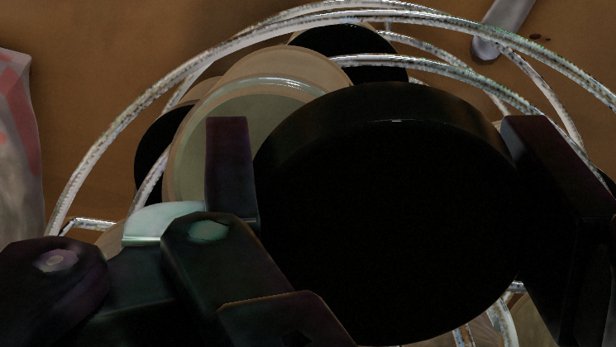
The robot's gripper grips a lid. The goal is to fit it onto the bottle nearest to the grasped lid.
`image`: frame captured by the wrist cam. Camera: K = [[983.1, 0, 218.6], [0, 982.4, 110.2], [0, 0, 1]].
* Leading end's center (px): (378, 198)
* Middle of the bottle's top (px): (268, 179)
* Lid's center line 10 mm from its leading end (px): (386, 234)
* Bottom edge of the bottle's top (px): (267, 279)
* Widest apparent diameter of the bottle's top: 206 px
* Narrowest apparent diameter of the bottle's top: 199 px
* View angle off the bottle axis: 13°
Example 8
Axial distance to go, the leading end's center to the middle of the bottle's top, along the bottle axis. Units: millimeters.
Can't tell exactly when looking along the axis: about 29 to 50 mm. A side view would help.
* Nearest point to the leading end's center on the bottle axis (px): (256, 223)
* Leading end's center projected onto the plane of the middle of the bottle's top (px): (369, 158)
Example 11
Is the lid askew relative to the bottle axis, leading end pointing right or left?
Left
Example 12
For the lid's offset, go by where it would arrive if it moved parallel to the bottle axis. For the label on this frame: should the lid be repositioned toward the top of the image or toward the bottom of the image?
Bottom
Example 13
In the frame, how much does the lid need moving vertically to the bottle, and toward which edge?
4.9 mm, toward the bottom edge
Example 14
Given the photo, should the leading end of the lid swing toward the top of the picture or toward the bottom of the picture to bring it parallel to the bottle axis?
Down
